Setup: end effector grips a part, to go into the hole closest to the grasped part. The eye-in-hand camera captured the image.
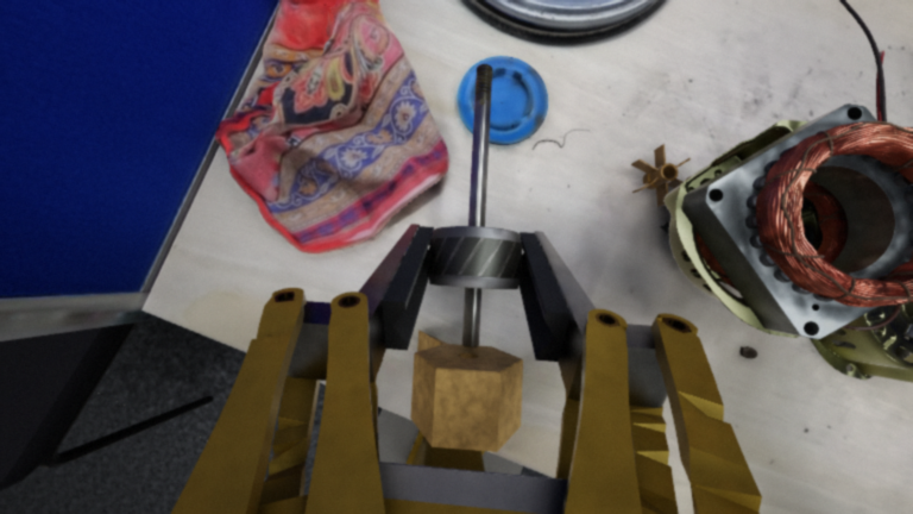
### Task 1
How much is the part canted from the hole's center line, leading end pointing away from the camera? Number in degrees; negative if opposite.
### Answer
0
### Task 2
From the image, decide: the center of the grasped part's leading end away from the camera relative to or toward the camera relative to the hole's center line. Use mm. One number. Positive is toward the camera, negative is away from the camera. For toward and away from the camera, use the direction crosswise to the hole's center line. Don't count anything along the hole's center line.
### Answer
-6.4
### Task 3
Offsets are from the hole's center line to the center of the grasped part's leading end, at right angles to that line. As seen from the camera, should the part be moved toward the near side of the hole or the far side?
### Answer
near
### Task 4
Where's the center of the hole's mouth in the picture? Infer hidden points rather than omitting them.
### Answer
(468, 355)
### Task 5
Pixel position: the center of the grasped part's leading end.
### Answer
(470, 346)
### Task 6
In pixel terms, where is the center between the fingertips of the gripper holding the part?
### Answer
(475, 245)
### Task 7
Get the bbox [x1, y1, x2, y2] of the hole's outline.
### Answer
[458, 353, 478, 358]
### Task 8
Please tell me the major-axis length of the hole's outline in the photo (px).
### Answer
19
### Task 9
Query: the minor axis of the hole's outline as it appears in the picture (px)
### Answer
5
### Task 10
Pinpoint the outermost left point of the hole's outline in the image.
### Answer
(458, 355)
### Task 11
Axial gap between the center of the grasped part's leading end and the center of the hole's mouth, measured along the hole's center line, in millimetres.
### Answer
2.9 mm
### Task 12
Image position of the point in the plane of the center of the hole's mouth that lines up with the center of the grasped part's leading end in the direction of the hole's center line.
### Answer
(470, 352)
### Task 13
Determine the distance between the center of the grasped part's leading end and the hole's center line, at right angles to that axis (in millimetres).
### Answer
6.5
